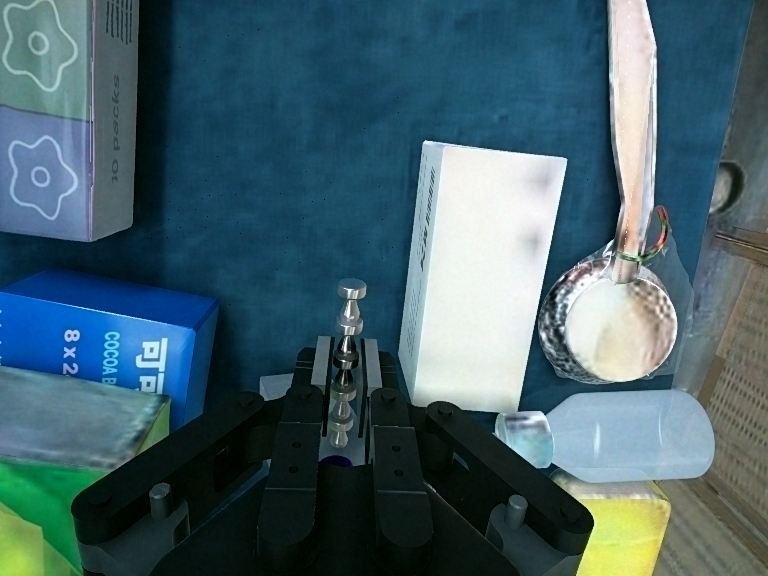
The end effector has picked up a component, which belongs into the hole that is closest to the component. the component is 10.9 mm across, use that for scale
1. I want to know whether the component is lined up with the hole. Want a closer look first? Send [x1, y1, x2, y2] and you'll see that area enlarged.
[240, 380, 420, 560]
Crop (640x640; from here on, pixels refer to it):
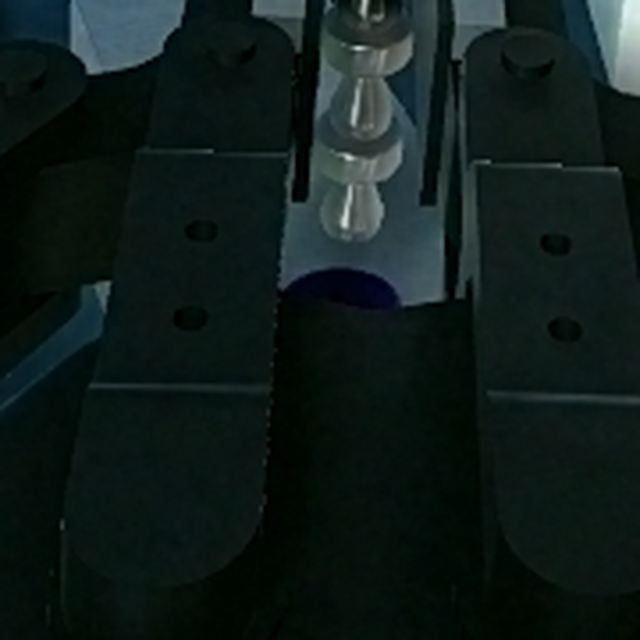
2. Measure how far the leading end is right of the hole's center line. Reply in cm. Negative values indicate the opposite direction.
+0.1
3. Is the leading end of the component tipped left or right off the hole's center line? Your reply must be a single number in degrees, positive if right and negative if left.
-1
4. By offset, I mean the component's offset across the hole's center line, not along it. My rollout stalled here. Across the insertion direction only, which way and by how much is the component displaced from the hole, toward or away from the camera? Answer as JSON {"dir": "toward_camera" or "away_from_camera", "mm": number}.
{"dir": "away_from_camera", "mm": 4}
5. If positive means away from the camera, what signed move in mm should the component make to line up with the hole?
-4 mm
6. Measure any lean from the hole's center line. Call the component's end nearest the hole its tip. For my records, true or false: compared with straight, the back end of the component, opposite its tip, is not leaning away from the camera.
True
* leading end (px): (350, 228)
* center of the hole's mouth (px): (340, 303)
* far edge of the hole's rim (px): (342, 270)
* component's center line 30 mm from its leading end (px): (367, 30)
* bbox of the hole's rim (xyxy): [284, 270, 396, 339]
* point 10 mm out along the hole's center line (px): (345, 233)
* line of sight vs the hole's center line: 54°
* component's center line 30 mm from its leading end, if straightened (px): (364, 11)
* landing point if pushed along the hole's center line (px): (346, 286)
